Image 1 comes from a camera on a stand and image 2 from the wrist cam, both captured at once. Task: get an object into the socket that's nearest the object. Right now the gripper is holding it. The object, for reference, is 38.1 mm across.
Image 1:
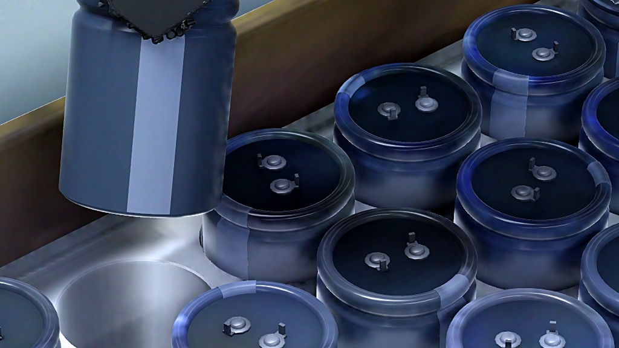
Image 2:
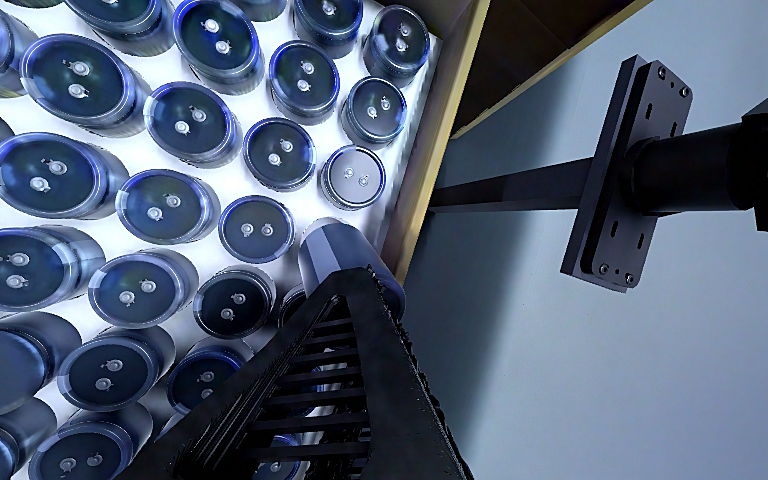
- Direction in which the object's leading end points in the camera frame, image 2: [-0.39, -0.46, 0.80]

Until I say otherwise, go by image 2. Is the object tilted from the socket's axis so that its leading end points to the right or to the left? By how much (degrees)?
Left, 6.7°

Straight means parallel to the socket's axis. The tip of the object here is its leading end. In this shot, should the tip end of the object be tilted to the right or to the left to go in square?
It should be tilted to the right.
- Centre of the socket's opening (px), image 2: [331, 246]
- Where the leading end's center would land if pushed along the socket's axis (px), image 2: [328, 247]

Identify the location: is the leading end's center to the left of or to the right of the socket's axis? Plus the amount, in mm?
Left, 2.0 mm

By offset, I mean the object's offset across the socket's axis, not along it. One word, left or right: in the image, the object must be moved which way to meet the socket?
right
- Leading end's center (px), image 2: [334, 253]
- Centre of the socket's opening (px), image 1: [137, 309]

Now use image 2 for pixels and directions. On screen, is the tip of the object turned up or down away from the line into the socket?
up
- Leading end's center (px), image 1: [139, 198]
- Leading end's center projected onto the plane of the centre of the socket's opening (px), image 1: [145, 310]

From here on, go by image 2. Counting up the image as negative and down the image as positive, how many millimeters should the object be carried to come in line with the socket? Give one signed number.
-0.6 mm

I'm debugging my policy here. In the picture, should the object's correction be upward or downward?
Upward
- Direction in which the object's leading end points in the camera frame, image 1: [-0.10, 0.97, 0.22]
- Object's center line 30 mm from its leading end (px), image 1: [150, 73]
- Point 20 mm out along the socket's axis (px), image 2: [334, 249]
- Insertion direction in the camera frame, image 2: [-0.30, -0.08, 0.95]

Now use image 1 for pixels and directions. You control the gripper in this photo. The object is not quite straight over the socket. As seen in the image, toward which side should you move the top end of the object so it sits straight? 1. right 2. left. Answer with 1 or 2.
2

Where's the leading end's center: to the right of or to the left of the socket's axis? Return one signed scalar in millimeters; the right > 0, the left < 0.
2.0

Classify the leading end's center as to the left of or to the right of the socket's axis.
Right
